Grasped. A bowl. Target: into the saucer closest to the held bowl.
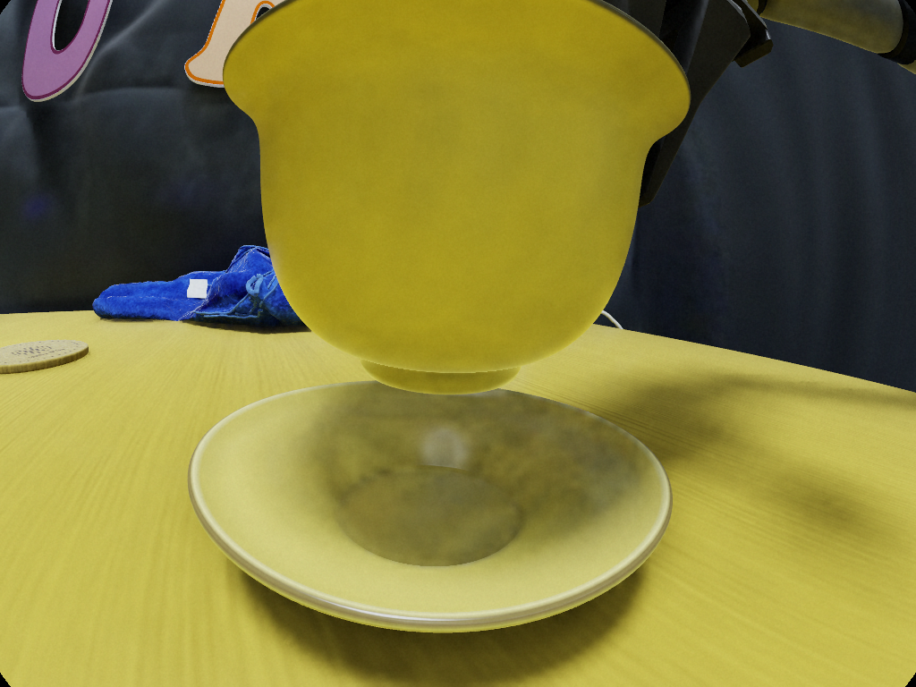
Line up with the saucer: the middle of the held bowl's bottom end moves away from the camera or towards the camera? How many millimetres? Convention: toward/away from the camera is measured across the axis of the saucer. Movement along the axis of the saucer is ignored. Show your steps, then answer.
Bottom at [439, 365], saucer at [432, 438]
Gap along the axis ≈ 13.9 mm
Pushed straight in, it lands at [436, 426]
Its miss has a component of 13.0 px away from the camera
Scale that way ≈ 1.74 px/mm
Offset = 13.0 / 1.74 = 7.5 mm
Answer: towards, 7.5 mm
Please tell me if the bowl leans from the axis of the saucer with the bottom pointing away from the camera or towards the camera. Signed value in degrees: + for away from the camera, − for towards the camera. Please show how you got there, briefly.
Bottom at [439, 365]
50 mm back along its center line: [456, 128]
If it were straight, that would be at [456, 136]
The difference has a component of 9.8 px towards the camera
At about 1.73 px/mm, that's 9.8 / 1.73 = 5.7 mm
Its back end leans asin(5.7 / 50) = 7° that way, so its bottom points away from the camera
Answer: 7
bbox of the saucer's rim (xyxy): [198, 381, 659, 609]
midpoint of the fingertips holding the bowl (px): [610, 199]
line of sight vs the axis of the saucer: 67°
